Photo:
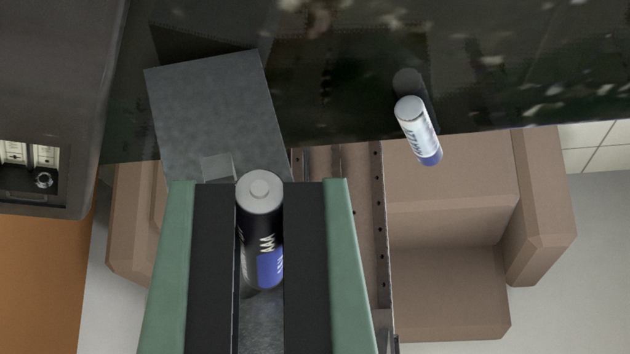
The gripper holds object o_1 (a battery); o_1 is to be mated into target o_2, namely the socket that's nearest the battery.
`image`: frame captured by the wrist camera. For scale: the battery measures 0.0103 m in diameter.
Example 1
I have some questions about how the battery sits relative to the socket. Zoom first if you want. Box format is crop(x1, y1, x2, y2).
crop(190, 194, 350, 354)
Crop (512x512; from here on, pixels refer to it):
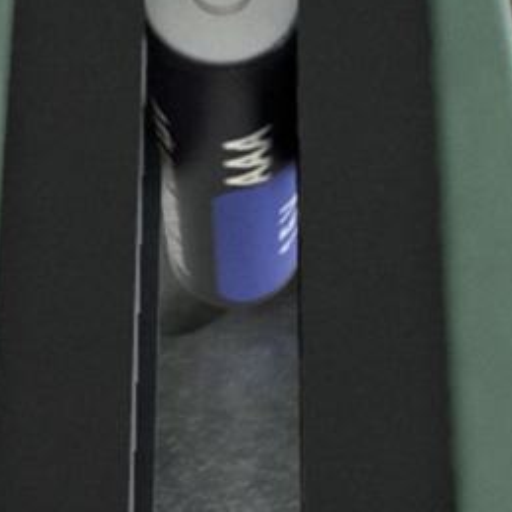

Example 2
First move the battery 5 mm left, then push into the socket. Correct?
No. Swing the battery's rear end 8° down in the image, pivoting on its leading end. Then make that move, and slide it straight in.
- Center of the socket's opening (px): (168, 259)
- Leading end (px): (235, 249)
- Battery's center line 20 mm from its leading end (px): (230, 147)
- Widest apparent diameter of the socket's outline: 157 px
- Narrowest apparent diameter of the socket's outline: 151 px
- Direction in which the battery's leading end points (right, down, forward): [-0.06, 0.49, 0.87]

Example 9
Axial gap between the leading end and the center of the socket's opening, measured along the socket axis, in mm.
Can't tell exactly from nearly end-on: roughly 0 to 5 mm. A look from the side would help.
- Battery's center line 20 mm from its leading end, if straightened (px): (235, 185)
